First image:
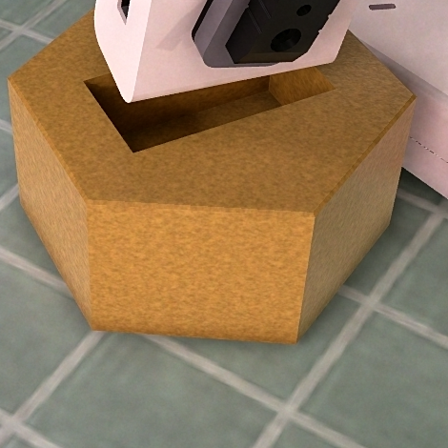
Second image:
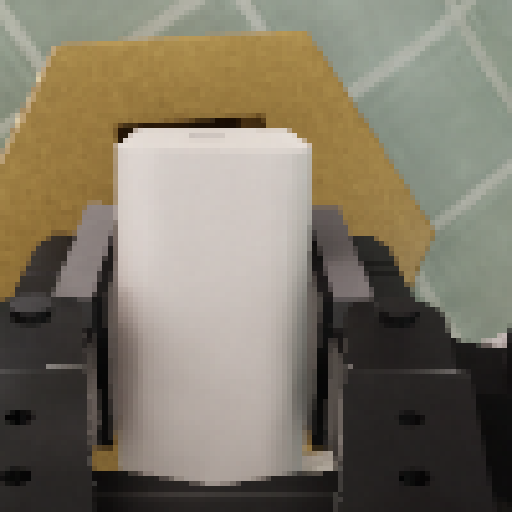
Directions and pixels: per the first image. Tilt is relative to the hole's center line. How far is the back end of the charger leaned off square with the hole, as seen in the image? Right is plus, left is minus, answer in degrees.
8°
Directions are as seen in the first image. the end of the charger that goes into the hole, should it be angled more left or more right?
right
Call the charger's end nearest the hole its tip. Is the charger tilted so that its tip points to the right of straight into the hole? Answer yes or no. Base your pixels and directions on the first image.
no
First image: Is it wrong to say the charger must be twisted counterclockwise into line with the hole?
No
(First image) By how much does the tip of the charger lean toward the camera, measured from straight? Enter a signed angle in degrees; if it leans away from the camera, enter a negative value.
-9°
